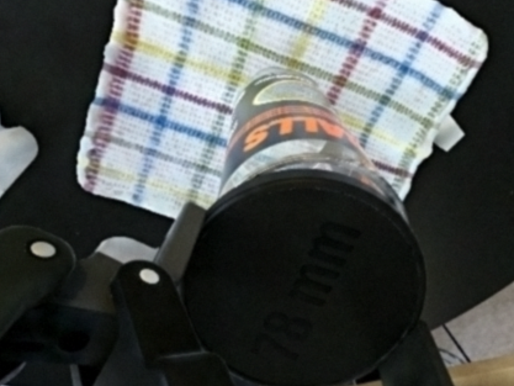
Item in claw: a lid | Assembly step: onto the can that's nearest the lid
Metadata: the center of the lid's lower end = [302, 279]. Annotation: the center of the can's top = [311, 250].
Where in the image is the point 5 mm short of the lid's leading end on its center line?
[302, 288]
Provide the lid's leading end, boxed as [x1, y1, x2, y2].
[182, 168, 419, 371]
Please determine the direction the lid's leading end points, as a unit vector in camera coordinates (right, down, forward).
[-0.03, -0.34, 0.94]
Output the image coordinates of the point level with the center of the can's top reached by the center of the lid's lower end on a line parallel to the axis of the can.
[297, 253]
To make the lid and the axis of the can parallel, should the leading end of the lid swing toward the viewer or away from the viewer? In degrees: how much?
toward, 4.0°
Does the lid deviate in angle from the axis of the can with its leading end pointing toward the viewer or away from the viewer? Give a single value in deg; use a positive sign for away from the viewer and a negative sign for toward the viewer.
+4.0
